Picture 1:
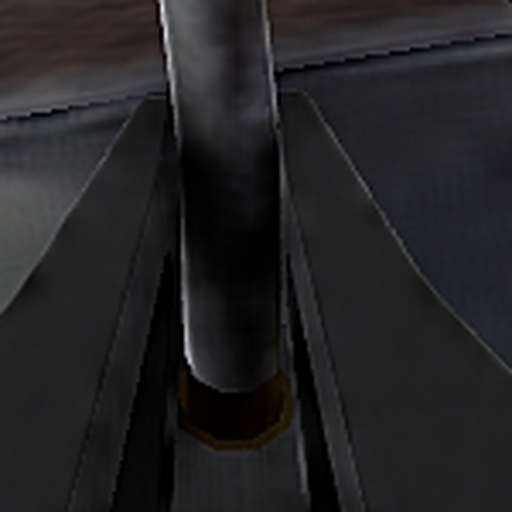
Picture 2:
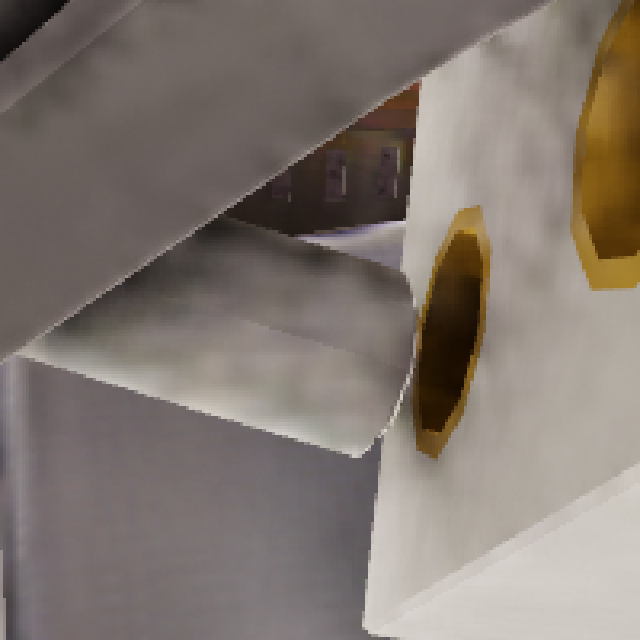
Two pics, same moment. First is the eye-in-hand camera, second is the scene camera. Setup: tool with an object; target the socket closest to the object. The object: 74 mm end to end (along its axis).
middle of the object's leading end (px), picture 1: (233, 354)
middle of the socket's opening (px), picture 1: (231, 396)
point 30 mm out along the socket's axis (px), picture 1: (245, 194)
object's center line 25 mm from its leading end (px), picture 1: (227, 216)
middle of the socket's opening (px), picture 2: (448, 329)
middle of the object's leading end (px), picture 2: (380, 363)
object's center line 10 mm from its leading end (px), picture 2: (220, 316)
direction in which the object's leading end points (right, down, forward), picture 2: [0.89, 0.29, 0.35]
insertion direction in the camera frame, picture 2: [0.96, 0.20, 0.20]
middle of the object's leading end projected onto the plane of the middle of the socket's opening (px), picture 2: (430, 373)
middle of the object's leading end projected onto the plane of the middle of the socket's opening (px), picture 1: (232, 372)

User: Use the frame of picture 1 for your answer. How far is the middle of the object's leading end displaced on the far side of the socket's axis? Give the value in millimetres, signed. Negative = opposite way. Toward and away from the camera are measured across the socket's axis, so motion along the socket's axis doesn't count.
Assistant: 3.5

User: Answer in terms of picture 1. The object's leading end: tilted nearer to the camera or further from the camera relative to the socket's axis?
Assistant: further

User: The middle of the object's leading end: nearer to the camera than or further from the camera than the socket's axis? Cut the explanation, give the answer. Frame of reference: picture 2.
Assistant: further

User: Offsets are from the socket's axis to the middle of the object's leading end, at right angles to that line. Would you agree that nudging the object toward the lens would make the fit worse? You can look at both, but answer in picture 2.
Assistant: No
